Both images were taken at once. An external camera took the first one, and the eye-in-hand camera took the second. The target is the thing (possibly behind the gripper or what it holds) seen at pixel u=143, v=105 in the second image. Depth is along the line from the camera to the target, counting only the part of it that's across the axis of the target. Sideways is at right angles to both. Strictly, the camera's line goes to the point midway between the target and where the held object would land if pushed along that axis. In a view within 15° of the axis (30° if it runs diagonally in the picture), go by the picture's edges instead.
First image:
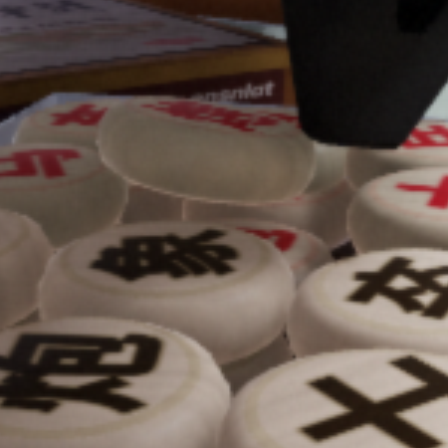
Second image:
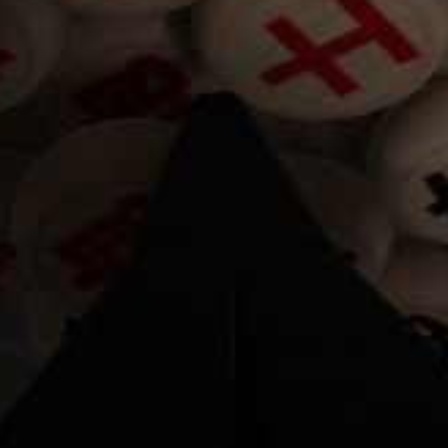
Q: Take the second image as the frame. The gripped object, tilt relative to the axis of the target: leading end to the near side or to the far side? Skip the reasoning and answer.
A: far side

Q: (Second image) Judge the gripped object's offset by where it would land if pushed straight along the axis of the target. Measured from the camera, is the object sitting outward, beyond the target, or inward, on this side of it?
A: Outward
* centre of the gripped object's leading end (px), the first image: [201, 181]
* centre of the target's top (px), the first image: [231, 245]
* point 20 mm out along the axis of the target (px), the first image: [233, 85]
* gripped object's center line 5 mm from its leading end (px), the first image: [208, 140]
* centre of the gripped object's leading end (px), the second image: [136, 195]
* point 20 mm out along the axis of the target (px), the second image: [135, 272]
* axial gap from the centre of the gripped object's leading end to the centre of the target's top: 8.8 mm
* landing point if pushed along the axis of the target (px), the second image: [140, 127]
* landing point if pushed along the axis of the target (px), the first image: [202, 251]

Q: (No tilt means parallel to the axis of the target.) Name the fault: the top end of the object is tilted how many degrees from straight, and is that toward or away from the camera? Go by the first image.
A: 5 degrees away from the camera

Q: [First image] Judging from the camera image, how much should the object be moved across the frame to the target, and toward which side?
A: 3.7 mm toward the right

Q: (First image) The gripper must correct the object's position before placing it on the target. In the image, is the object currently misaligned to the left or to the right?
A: To the left
